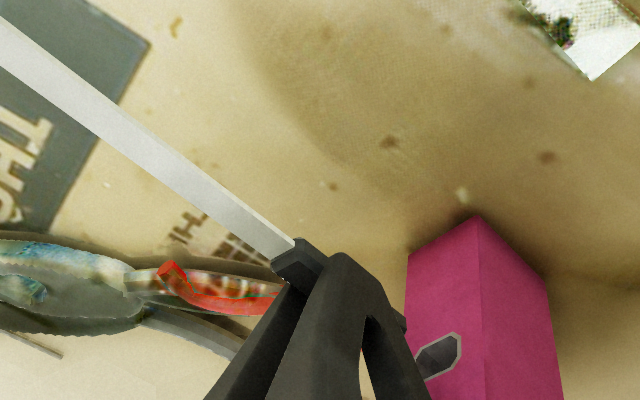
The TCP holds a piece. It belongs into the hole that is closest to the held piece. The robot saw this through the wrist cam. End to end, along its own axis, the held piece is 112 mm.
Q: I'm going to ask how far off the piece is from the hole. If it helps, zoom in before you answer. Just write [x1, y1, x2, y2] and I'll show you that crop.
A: [340, 250, 490, 400]
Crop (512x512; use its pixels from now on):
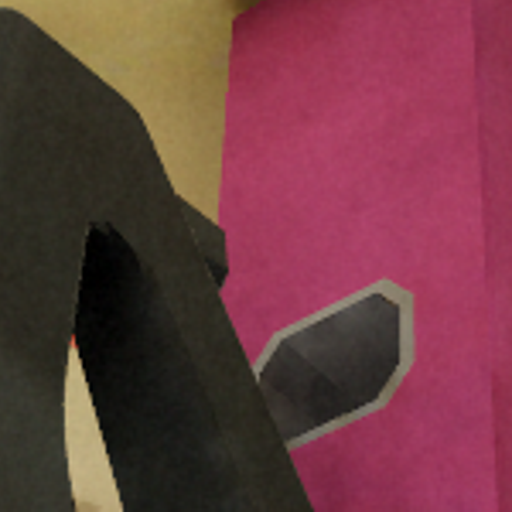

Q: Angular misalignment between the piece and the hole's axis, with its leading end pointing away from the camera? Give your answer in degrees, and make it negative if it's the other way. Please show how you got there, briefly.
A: Leading end at (183, 285)
10 mm back along its center line: (93, 218)
If it were straight, that would be at (83, 199)
The difference has a component of 16.4 px nearer to the camera
At about 7.45 px/mm, that's 16.4 / 7.45 = 2.2 mm
Its rear end leans asin(2.2 / 10) = 13° that way, so its leading end points further from the camera
Answer: 13

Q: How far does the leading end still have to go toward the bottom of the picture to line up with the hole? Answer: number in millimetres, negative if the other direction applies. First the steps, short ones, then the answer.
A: Leading end at (183, 285), hole at (327, 368)
Gap along the axis ≈ 13.3 mm
Pushed straight in, it lands at (309, 393)
Its miss has a component of 30.5 px toward the bottom of the picture
Scale that way ≈ 14.42 px/mm
Offset = 30.5 / 14.42 = 2.1 mm
Answer: -2.1

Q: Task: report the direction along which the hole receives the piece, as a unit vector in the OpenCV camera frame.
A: [0.70, 0.63, 0.34]

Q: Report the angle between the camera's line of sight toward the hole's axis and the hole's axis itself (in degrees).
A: 54

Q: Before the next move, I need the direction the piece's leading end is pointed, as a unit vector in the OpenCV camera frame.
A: [0.65, 0.54, 0.54]

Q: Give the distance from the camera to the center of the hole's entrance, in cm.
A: 16.5 cm

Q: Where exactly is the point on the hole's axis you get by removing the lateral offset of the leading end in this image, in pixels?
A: (201, 259)
